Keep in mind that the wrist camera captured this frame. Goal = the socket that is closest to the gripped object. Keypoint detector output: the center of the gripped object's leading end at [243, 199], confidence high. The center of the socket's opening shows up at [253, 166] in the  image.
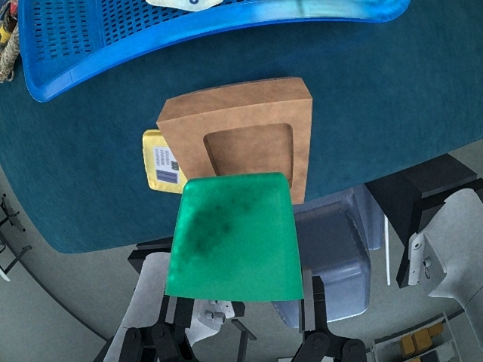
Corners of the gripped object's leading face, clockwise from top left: [184, 176], [284, 168], [284, 214], [217, 218]
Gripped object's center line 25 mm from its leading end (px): [242, 234]
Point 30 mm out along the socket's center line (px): [255, 199]
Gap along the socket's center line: 29.7 mm
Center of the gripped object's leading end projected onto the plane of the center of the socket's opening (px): [242, 166]

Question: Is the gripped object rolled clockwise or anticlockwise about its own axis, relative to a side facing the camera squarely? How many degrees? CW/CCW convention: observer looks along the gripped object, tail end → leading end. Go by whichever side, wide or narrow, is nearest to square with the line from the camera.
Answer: 10° anticlockwise

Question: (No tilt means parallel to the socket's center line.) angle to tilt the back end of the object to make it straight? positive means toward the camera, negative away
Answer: +9°

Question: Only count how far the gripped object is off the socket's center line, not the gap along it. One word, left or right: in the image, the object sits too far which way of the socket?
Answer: left

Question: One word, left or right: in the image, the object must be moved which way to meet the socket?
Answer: right

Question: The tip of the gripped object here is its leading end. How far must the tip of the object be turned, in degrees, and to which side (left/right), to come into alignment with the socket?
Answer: 2 degrees, left

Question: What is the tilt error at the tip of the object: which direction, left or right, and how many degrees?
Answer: Right, 2°
